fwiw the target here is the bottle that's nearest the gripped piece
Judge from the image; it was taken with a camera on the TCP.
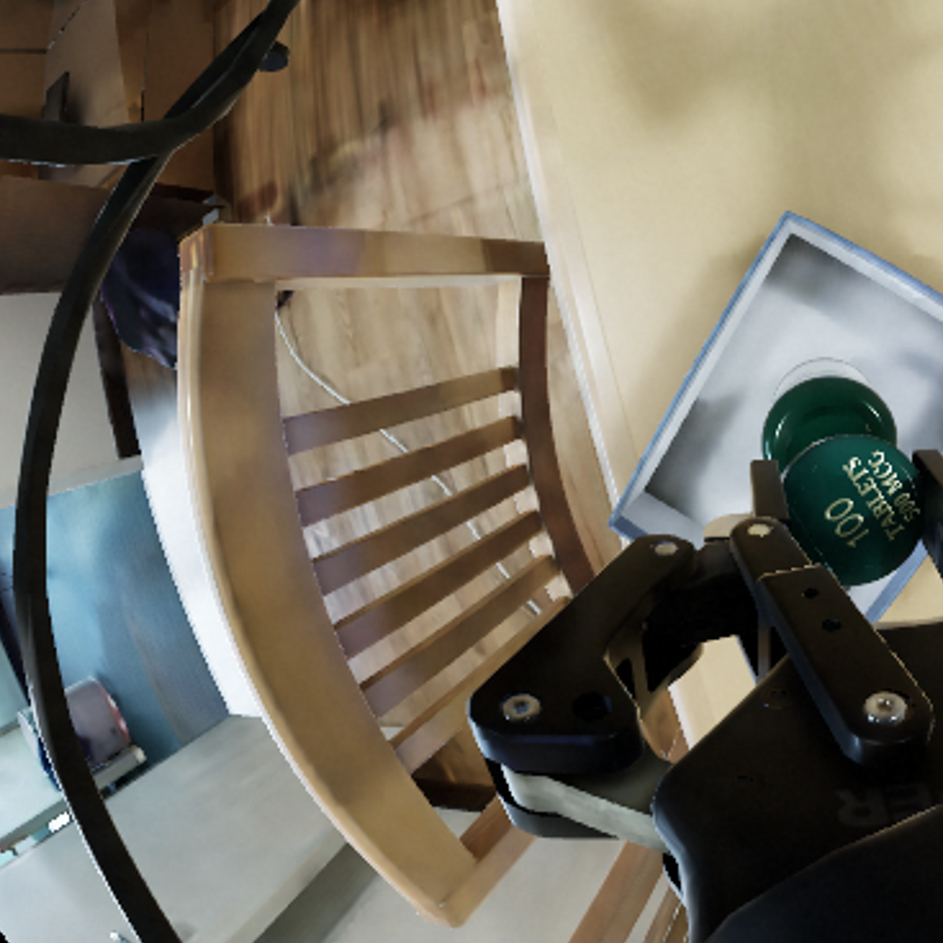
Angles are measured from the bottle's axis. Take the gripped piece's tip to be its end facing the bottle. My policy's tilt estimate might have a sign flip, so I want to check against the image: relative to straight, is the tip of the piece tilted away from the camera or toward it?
The tip is tilted away from the camera.
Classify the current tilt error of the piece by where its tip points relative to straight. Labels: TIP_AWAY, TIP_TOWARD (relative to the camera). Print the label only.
TIP_AWAY
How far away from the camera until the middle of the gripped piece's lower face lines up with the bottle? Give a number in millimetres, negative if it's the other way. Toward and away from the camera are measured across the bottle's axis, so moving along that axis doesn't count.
-6
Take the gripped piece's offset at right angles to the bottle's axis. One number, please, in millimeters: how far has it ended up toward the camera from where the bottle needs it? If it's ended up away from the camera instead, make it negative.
-6 mm
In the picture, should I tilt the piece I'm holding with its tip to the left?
No
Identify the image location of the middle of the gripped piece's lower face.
[843, 505]
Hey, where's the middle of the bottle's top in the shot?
[832, 461]
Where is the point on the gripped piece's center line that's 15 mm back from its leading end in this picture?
[852, 510]
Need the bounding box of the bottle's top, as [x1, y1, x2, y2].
[784, 415, 879, 507]
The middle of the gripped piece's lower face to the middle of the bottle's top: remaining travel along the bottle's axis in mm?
Unclear when looking along the axis: probably 18 to 40 mm. A look from the side would help.
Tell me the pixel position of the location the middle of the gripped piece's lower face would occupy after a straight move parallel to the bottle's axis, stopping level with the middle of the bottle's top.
[838, 478]
